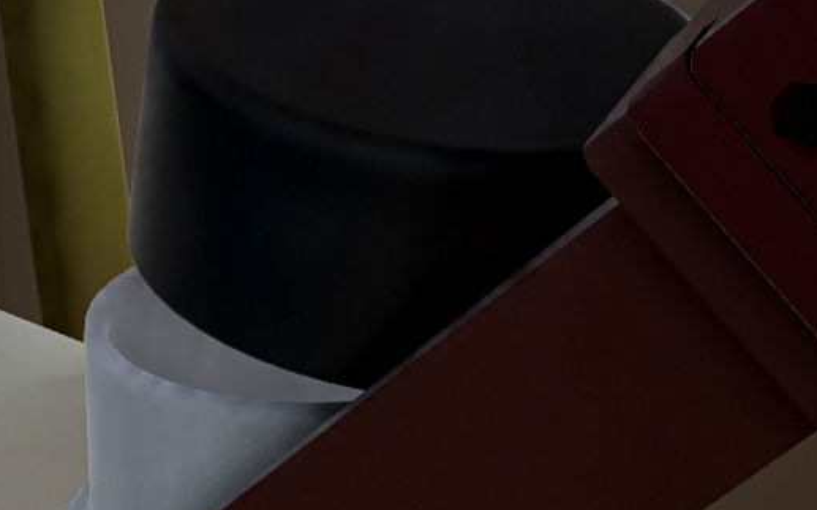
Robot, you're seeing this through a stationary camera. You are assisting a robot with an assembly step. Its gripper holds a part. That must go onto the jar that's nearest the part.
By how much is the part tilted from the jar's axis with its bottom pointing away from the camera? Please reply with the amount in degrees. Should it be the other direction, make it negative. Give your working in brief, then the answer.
If it were straight, the part would be seen about 67° from end-on
It's seen about 64° from end-on
Its back end leans 67 - 64 = 3° closer to the camera, so its bottom points farther from the camera
=> 3

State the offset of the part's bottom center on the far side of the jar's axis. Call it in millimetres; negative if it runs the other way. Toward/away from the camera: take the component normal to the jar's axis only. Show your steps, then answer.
Bottom at [408, 264], jar at [314, 312]
Gap along the axis ≈ 7.2 mm
Pushed straight on, it lands at [408, 339]
Its miss has a component of 27.5 px closer to the camera
Scale that way ≈ 4.44 px/mm
Offset = 27.5 / 4.44 = 6.2 mm
=> -6.2
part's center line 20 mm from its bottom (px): [438, 59]
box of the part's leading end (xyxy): [126, 139, 689, 404]
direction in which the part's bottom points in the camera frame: [-0.12, 0.88, 0.47]
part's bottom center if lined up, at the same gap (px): [314, 238]
